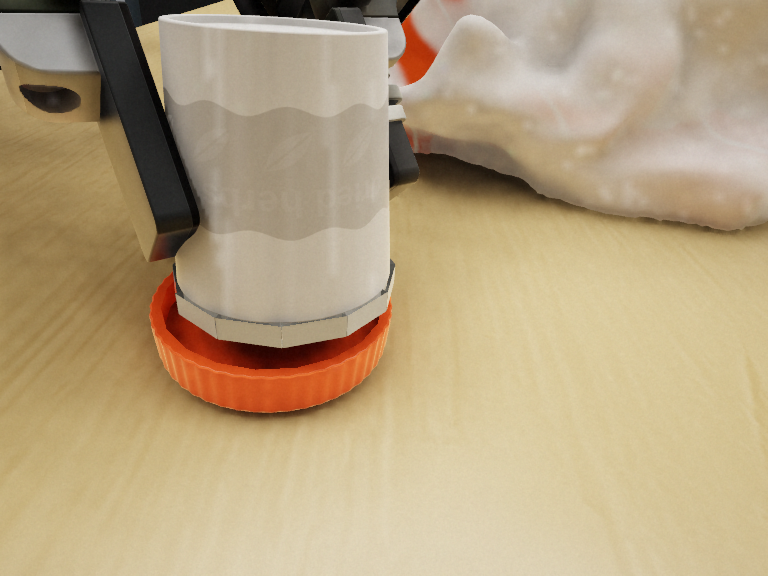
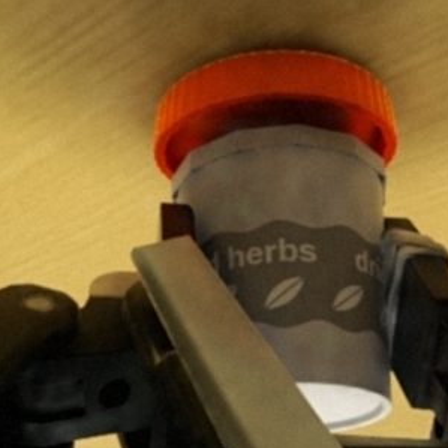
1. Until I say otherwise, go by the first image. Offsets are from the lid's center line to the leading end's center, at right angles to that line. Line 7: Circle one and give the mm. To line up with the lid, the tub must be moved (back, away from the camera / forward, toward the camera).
Back, away from the camera, 2.2 mm

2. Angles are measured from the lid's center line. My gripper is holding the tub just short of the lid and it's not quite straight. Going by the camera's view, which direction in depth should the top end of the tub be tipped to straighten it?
Toward the camera

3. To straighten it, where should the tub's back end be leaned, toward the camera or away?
It should be leaned toward the camera.

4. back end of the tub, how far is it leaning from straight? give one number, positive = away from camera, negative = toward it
+4°

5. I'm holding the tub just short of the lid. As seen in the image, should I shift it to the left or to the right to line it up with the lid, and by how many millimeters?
To the left, 2.5 mm

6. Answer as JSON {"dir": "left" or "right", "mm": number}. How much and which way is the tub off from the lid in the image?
{"dir": "right", "mm": 2.5}

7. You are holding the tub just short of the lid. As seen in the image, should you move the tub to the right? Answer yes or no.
No
